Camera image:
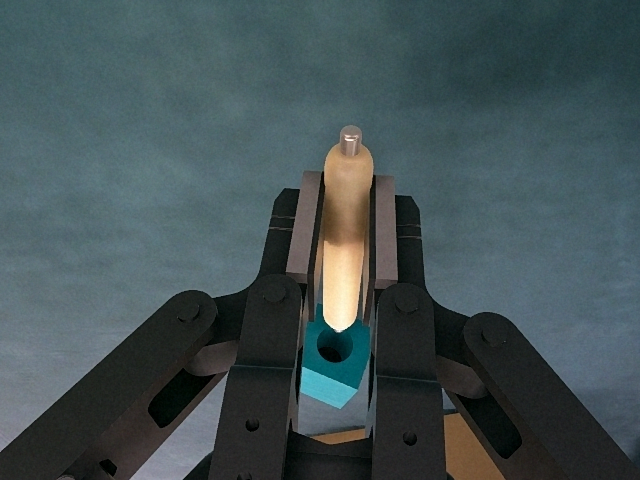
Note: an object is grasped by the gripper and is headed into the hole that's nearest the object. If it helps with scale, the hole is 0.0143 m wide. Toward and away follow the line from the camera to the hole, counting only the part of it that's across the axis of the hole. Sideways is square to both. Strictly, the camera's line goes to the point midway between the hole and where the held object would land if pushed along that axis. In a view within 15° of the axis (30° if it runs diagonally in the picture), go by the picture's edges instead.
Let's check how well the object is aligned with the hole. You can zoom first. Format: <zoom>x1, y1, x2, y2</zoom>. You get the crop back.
<zoom>250, 270, 400, 420</zoom>
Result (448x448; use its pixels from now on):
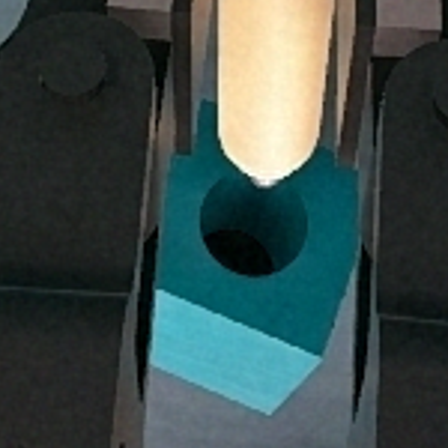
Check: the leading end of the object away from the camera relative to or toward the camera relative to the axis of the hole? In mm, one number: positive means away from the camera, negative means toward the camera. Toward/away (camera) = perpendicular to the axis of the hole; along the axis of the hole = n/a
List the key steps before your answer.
Leading end at (265, 177), hole at (253, 222)
Gap along the axis ≈ 1.9 mm
Pushed straight in, it lands at (263, 180)
Its miss has a component of 41.5 px away from the camera
Scale that way ≈ 7.35 px/mm
Offset = 41.5 / 7.35 = 5.6 mm
Answer: 5.6
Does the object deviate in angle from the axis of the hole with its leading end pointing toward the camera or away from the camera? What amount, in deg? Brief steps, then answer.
Leading end at (265, 177)
30 mm back along its center line: (273, 51)
If it were straight, that would be at (296, 106)
The difference has a component of 43.1 px away from the camera
At about 8.13 px/mm, that's 43.1 / 8.13 = 5.3 mm
Its rear end leans asin(5.3 / 30) = 10° that way, so its leading end points toward the camera
Answer: 10° toward
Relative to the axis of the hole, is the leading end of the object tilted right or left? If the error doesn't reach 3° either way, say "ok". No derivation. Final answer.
right
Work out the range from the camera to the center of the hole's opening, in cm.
20.2 cm
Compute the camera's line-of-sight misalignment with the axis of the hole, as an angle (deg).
15
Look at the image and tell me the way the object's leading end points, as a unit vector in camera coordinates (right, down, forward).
[0.00, 0.63, 0.78]
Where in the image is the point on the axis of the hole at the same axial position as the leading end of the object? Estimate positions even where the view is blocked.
(255, 218)
